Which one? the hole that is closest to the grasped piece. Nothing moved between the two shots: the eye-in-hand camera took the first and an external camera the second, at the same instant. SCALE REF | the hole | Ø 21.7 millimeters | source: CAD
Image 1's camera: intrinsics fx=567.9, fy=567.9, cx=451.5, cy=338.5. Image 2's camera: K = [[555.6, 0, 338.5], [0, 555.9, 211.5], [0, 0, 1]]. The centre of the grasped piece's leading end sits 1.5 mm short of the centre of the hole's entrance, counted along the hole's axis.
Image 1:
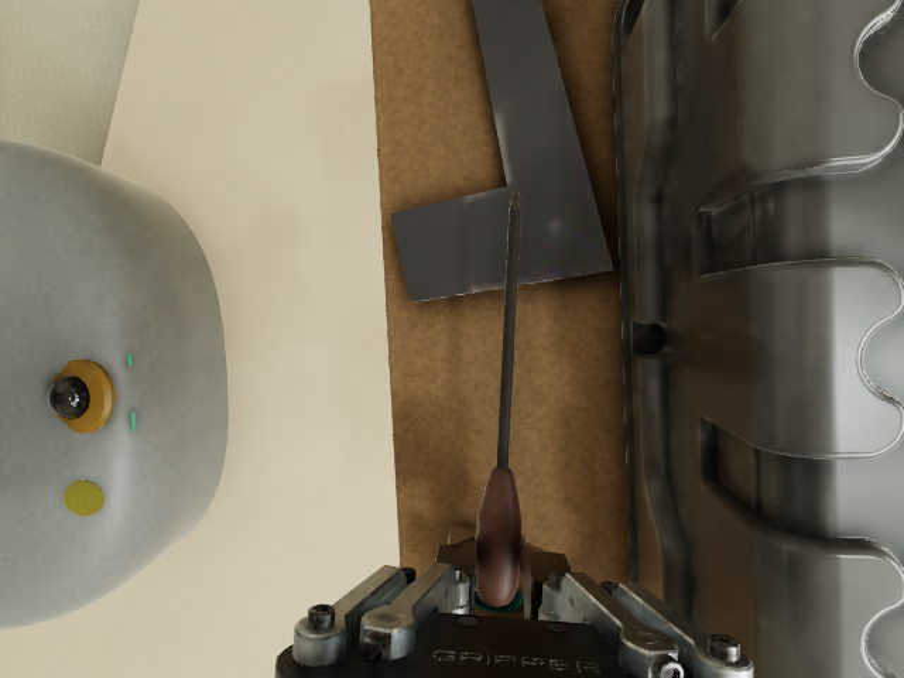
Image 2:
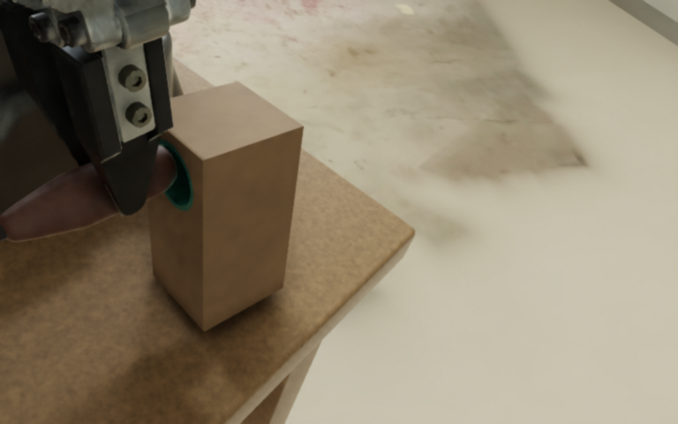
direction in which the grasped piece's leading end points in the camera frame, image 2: [0.65, -0.41, 0.64]
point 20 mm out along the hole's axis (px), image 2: (115, 195)
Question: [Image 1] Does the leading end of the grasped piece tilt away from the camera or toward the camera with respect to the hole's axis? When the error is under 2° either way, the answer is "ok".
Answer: ok
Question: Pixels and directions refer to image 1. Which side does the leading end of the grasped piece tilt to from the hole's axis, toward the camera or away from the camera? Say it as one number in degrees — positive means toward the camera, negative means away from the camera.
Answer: 1
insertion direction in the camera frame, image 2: [0.71, -0.35, 0.61]
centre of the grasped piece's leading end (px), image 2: (167, 162)
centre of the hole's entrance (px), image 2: (172, 175)
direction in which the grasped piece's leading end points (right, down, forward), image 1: [-0.05, 1.00, 0.05]
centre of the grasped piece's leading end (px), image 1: (495, 599)
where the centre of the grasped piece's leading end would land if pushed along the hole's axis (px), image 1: (494, 603)
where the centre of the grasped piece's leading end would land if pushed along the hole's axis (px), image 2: (172, 160)
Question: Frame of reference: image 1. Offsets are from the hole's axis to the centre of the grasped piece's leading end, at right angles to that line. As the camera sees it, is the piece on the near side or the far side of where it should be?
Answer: the near side
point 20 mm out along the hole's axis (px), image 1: (501, 546)
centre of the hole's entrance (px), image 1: (494, 595)
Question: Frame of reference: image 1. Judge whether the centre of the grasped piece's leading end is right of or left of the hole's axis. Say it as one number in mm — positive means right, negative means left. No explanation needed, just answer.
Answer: 0.6
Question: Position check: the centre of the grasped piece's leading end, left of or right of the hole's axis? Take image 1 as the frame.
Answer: right
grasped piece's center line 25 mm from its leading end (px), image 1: (498, 536)
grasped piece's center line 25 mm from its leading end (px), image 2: (96, 191)
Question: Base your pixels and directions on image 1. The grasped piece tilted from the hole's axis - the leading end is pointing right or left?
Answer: right
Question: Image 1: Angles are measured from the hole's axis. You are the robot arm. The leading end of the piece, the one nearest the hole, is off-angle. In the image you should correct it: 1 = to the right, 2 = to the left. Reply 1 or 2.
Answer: 2
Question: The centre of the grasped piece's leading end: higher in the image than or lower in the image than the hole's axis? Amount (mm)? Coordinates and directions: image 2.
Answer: 4.6 mm higher
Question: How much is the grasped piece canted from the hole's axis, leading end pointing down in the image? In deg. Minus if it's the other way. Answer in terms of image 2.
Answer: -4
